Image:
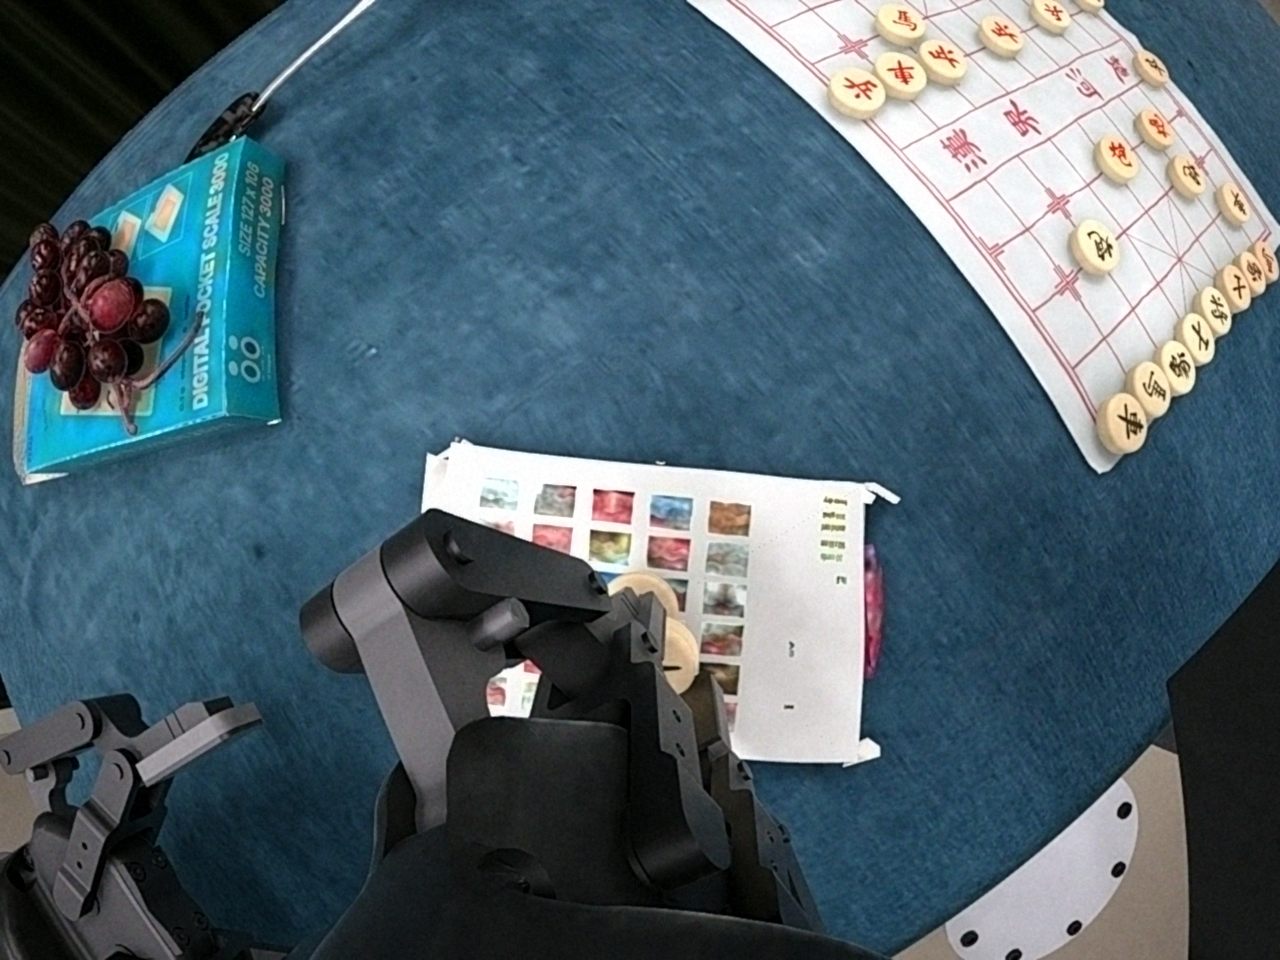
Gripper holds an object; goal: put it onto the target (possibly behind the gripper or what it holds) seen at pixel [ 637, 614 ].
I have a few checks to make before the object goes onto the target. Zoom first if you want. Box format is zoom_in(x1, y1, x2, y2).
zoom_in(530, 490, 790, 750)
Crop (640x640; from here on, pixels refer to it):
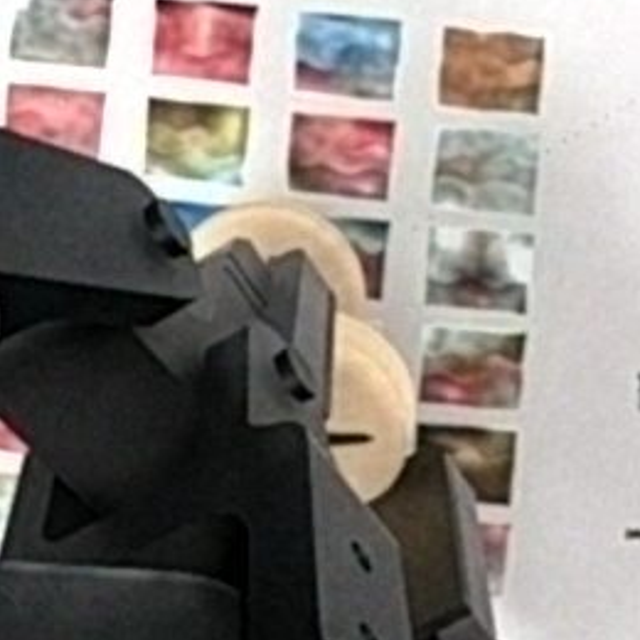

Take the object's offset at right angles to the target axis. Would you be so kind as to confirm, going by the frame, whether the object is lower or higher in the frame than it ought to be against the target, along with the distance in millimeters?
Lower, 10 mm

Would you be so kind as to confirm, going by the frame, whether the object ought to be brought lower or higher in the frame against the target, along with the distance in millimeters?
Higher, 10 mm

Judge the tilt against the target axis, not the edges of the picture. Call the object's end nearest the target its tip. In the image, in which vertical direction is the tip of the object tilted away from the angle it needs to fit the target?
Up

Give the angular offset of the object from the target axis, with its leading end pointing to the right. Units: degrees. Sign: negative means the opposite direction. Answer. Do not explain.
9.3

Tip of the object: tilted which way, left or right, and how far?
9.3° to the right
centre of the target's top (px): (263, 305)
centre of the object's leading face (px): (311, 394)
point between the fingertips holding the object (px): (310, 434)
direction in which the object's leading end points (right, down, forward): [0.21, -0.24, 0.95]
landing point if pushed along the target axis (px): (312, 384)
